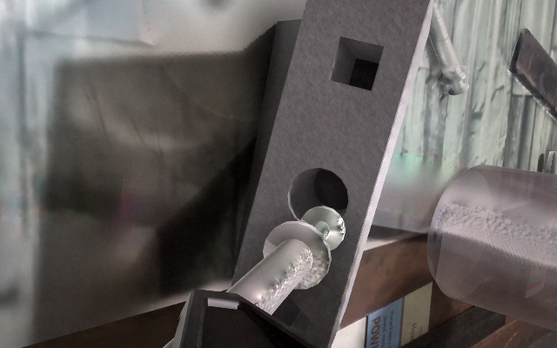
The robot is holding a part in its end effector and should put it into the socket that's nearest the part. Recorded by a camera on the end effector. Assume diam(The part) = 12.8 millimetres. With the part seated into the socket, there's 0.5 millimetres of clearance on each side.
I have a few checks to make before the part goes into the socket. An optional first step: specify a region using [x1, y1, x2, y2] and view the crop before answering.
[180, 80, 410, 310]
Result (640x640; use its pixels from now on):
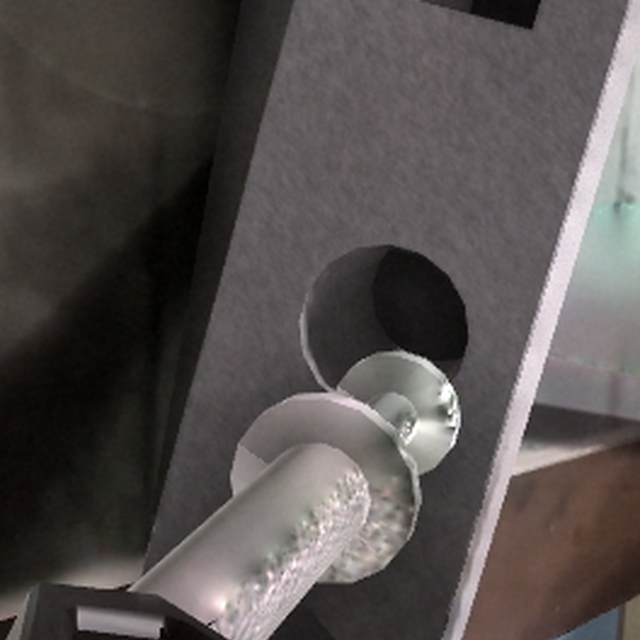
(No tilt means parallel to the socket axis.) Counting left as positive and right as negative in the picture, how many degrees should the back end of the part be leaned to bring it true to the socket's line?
-6°
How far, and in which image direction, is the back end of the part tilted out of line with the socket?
6° to the left
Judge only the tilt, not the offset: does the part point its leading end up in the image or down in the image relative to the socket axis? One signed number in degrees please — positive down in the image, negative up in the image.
-7
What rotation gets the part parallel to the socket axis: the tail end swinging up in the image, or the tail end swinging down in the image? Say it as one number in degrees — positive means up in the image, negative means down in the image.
7
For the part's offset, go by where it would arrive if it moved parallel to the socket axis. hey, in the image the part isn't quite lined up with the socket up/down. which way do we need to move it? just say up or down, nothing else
up
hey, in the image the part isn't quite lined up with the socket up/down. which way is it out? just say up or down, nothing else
down
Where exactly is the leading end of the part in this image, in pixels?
(398, 412)
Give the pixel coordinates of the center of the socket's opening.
(382, 330)
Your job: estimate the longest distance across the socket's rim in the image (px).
173 px
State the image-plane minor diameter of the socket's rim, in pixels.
165 px
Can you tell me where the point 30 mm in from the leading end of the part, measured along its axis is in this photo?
(258, 555)
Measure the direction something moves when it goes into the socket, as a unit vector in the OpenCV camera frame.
[0.25, -0.07, 0.97]
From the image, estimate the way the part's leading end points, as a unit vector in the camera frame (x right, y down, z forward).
[0.35, -0.19, 0.92]
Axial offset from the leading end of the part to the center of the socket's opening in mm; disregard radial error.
Unclear from nearly end-on: roughly 1 to 14 mm. A side view would help.
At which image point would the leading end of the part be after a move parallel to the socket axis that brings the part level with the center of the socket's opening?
(408, 401)
